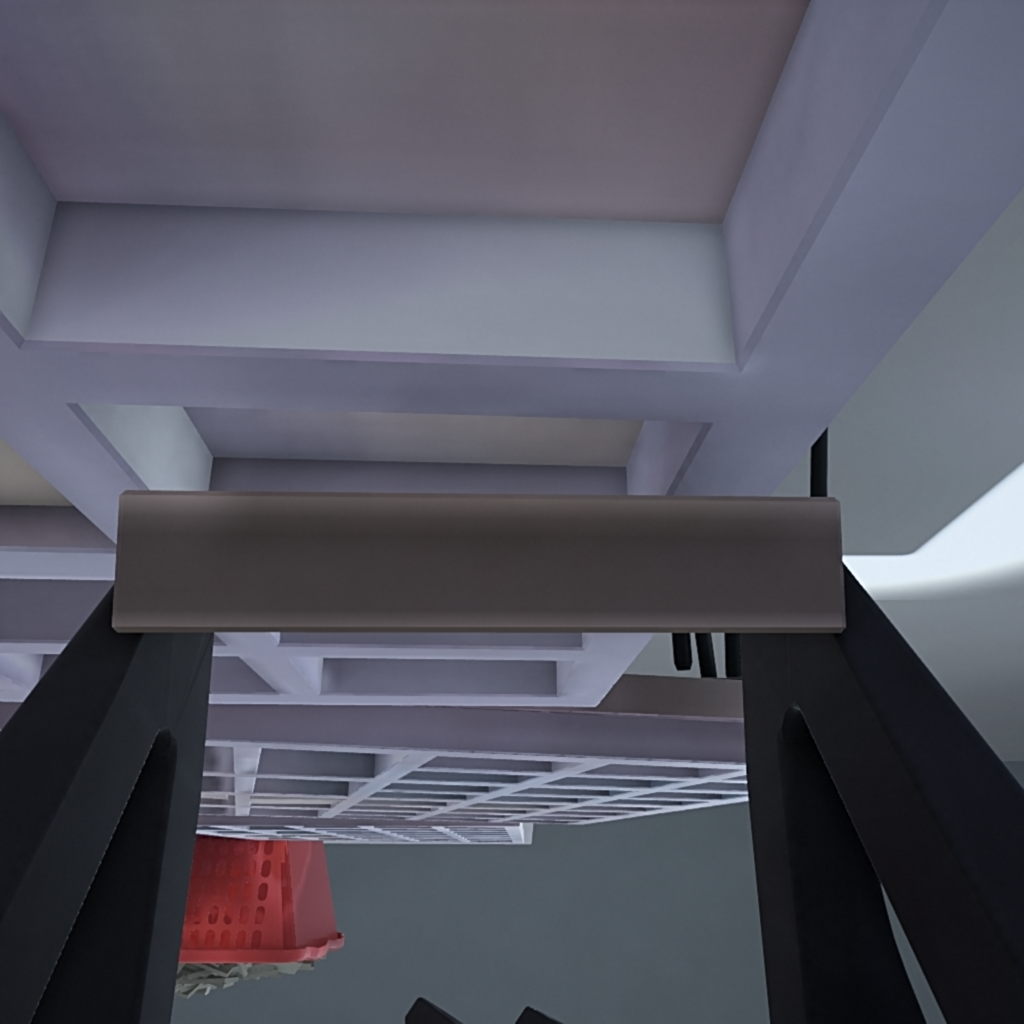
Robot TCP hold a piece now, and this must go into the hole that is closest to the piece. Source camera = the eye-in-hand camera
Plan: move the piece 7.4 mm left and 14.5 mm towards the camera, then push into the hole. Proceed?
No. That move goes the wrong way. Swing the piece's tail end 14 degrees towards the camera, pivoting on its leading end. Move the piece 7.4 mm left and 14.5 mm away from the camera. Then slide it straight in.
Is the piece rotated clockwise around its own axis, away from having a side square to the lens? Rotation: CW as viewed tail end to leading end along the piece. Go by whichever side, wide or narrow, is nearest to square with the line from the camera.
yes
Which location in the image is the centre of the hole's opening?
(408,498)
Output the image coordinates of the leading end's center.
(481,522)
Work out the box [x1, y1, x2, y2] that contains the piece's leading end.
[117, 489, 842, 543]
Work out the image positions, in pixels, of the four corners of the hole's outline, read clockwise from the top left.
(70,401), (709,418), (632,562), (198,554)
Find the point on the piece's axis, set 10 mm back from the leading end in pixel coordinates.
(480,631)
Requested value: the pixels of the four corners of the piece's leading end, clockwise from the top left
(117,489), (842,496), (705,543), (240,540)
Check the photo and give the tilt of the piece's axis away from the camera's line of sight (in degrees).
83
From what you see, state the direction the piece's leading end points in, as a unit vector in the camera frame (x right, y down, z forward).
[0.00, -0.99, 0.13]
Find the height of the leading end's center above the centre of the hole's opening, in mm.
8.1
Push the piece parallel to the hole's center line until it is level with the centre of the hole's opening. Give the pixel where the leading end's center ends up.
(482,443)
